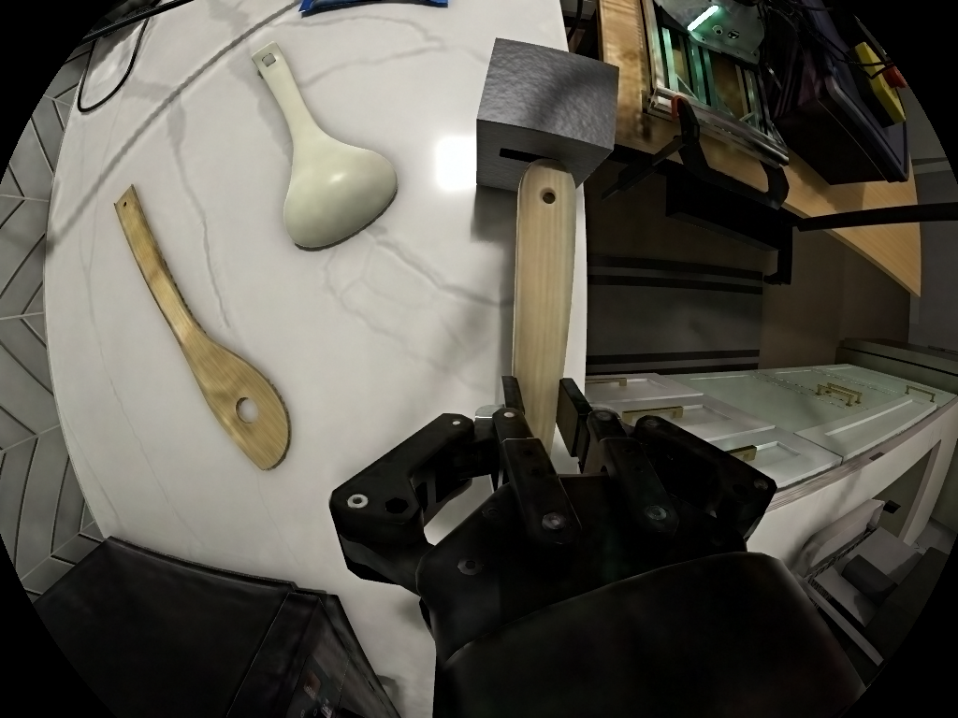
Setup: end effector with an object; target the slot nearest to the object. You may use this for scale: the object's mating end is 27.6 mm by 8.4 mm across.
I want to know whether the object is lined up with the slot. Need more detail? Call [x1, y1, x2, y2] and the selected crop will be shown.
[360, 30, 660, 330]
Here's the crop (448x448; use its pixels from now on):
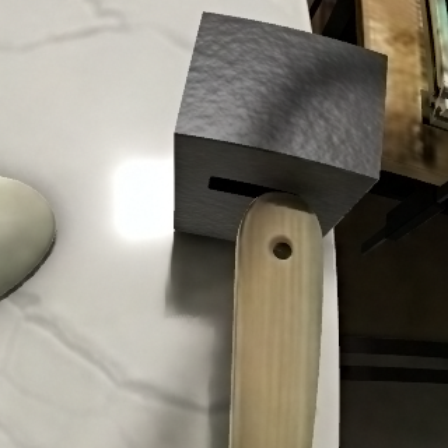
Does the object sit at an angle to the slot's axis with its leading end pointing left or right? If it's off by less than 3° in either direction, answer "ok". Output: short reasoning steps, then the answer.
Leading end at (281, 195)
50 mm back along its center line: (274, 342)
If it were straight, that would be at (257, 339)
The difference has a component of 17.1 px right
At about 3.22 px/mm, that's 17.1 / 3.22 = 5.3 mm
Its rear end leans asin(5.3 / 50) = 6° that way, so its leading end points left
=> Left
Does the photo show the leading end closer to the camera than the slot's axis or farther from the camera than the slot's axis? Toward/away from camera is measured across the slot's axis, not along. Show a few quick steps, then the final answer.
Leading end at (281, 195), slot at (253, 191)
Gap along the axis ≈ 2.5 mm
Pushed straight in, it lands at (282, 188)
Its miss has a component of 7.3 px closer to the camera
Scale that way ≈ 1.2 px/mm
Offset = 7.3 / 1.2 = 6.1 mm
=> Closer
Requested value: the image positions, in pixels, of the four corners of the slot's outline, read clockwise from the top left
(209, 175), (301, 195), (294, 207), (207, 188)
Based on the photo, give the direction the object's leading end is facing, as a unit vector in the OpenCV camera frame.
[0.07, -0.98, -0.16]
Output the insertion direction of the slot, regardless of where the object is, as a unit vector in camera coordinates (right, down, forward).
[0.18, -0.97, -0.16]
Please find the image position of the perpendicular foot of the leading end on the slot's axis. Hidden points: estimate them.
(252, 197)
